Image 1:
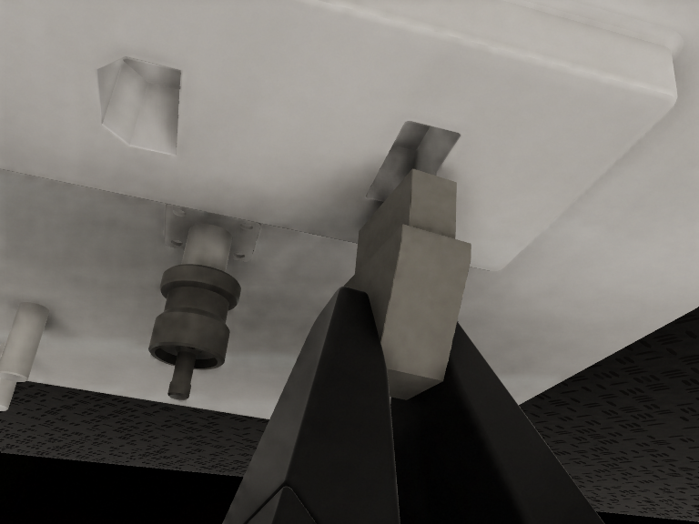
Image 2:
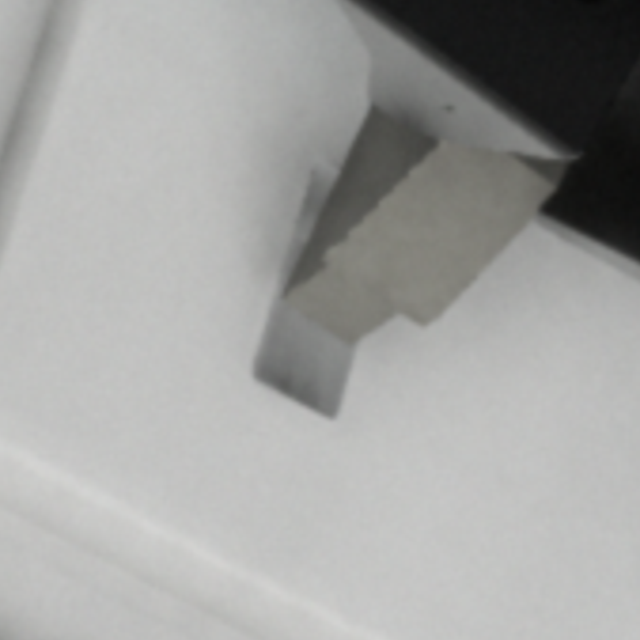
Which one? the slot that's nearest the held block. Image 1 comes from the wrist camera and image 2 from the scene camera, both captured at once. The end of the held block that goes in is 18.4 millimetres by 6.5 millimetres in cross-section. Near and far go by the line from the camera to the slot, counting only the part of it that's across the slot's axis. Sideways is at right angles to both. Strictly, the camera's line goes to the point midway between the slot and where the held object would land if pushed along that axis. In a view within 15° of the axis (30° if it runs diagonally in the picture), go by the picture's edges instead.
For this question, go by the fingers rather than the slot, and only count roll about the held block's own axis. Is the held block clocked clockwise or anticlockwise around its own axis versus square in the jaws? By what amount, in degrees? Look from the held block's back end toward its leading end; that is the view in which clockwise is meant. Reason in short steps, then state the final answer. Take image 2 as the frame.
Across its leading end, its midline runs from [324, 203] to [394, 251]
Square in the fingers, that would run from [324, 202] to [393, 252]
So it's rolled about 1° anticlockwise
Final answer: 1° anticlockwise
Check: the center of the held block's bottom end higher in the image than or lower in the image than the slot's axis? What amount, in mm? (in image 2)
2.4 mm higher
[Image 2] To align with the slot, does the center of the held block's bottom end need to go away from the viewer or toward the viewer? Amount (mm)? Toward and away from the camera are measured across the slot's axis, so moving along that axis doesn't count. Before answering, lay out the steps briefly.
Image 2: leading end at [359, 227], slot at [326, 289]
Image 1: leading end at [404, 208], slot at [409, 168]
Let g be the gap along the axis, d the offset away from image 2's camera, and s the offset downward in image 2
s ≈ -2.4 mm
In image 2 it looks 4.6 mm out along the axis: 0.6 g + 0.8 d = 4.6
In image 1 it looks -0.3 mm across the axis (right is positive): -0.75 d - 0.67 s = -0.3
Solving: g = 4.3 mm, d = 2.5 mm
Final answer: 2.5 mm toward
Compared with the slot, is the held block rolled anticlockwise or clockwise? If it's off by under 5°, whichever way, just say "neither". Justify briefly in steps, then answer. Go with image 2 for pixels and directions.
Across its leading end, its midline runs from [324, 203] to [394, 251]
Matched to the slot, that would run from [322, 207] to [395, 247]
So it's rolled about 7° clockwise
Final answer: clockwise
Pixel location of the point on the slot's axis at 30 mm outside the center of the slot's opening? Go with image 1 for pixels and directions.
[395, 374]
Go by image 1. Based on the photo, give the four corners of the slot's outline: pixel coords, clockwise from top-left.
[405, 120], [461, 134], [412, 208], [364, 198]
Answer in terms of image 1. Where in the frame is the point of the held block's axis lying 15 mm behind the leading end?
[398, 305]
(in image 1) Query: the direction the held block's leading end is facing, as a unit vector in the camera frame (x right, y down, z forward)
[0.09, -0.88, 0.46]
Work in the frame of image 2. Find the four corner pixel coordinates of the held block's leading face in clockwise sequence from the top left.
[368, 110], [437, 158], [350, 346], [280, 298]
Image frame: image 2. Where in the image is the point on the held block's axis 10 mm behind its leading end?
[425, 180]
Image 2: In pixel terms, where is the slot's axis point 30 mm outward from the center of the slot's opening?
[531, 145]
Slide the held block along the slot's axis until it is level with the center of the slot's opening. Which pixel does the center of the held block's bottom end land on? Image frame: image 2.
[330, 248]
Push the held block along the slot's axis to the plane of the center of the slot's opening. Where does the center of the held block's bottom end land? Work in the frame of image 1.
[406, 182]
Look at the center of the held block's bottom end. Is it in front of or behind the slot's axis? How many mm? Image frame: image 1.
3.4 mm behind
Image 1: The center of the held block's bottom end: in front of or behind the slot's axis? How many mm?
3.4 mm behind
